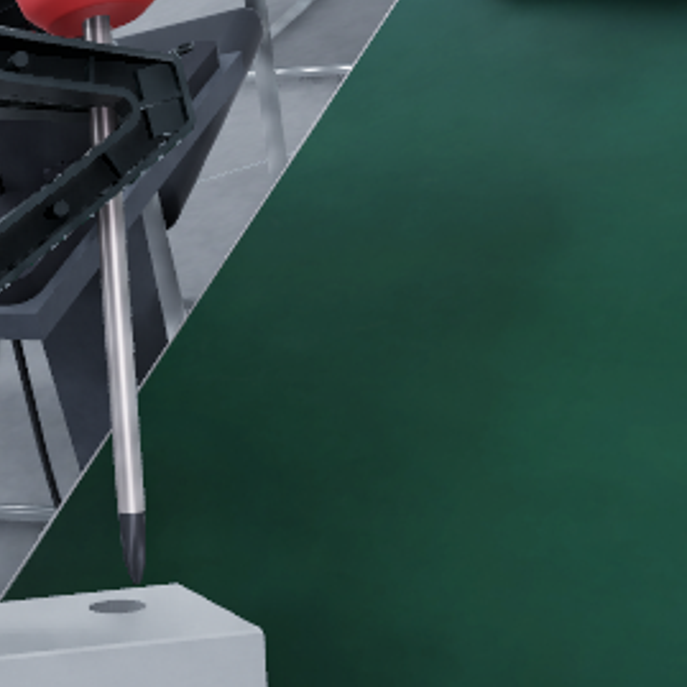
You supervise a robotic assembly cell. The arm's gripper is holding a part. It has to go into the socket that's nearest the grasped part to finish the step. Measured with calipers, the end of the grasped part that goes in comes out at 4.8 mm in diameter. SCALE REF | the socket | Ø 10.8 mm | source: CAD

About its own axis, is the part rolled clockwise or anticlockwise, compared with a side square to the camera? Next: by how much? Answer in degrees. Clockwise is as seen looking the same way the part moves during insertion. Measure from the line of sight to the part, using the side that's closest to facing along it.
Unclear from this view: probably between 16° clockwise and 29° anticlockwise. I'd look again from closer, or from another side.
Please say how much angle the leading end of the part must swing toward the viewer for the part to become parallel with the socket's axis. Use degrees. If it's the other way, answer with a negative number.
-1
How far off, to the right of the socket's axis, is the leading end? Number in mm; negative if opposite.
3.8
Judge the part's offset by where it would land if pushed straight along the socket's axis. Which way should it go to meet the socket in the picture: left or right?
Left
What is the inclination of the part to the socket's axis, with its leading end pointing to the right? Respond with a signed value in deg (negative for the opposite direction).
-1
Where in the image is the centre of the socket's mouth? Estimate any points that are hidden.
(117, 606)
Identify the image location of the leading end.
(136, 583)
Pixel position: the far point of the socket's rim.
(117, 599)
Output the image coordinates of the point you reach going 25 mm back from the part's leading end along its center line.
(128, 453)
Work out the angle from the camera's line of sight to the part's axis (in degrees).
78
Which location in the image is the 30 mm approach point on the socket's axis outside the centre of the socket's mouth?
(105, 452)
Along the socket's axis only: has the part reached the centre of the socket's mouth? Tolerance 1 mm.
no
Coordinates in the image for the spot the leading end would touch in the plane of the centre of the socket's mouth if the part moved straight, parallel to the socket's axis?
(138, 605)
